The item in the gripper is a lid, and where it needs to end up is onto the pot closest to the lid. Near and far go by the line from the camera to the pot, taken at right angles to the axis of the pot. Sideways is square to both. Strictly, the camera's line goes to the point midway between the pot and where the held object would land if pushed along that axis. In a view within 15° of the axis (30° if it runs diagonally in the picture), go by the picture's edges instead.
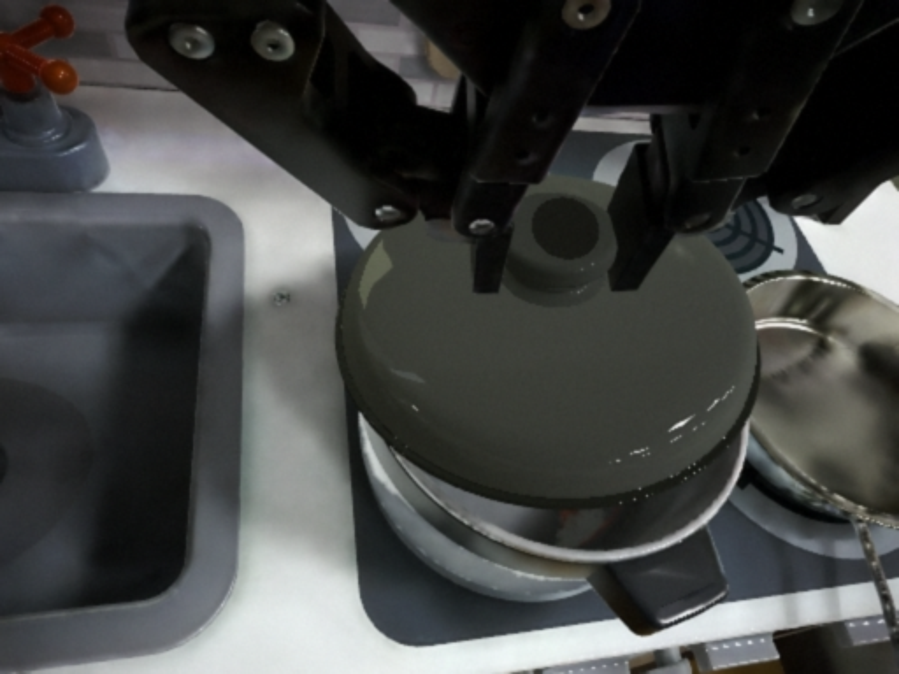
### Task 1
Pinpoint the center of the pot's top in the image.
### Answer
(562, 357)

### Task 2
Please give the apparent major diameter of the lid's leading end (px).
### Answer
423

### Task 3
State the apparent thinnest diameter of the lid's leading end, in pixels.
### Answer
311

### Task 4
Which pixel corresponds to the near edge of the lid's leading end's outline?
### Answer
(443, 484)

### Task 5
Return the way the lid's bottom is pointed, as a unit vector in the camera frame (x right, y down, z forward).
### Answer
[0.00, 0.66, 0.75]

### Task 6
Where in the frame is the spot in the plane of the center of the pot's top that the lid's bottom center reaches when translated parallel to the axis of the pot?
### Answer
(528, 347)

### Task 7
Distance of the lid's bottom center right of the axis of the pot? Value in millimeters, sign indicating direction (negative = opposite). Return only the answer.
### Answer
-11

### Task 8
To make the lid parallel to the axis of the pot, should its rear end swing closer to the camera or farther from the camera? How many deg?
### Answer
0.9° closer

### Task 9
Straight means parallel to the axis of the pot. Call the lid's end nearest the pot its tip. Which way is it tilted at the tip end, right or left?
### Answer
right
